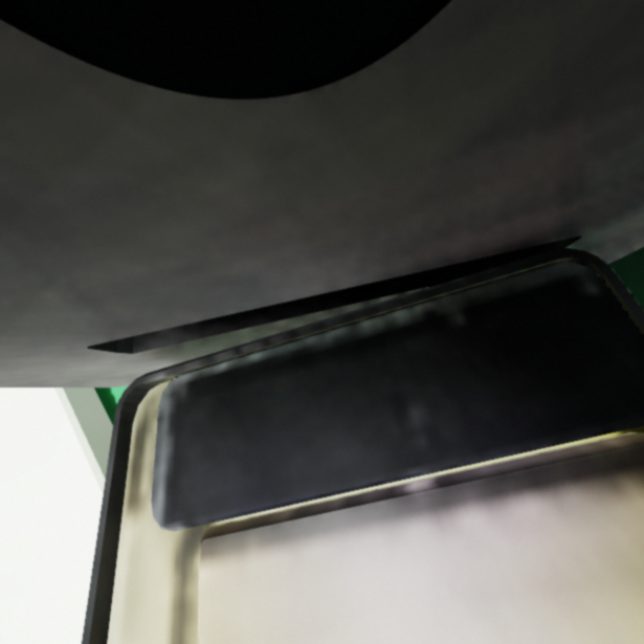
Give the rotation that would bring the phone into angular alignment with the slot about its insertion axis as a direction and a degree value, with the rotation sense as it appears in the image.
clockwise 11 deg
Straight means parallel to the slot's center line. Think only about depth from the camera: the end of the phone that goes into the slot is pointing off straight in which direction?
Away from the camera
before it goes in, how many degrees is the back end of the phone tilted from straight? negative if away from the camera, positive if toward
+7°
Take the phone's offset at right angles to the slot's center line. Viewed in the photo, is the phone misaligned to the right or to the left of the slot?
Left
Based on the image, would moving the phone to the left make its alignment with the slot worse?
Yes
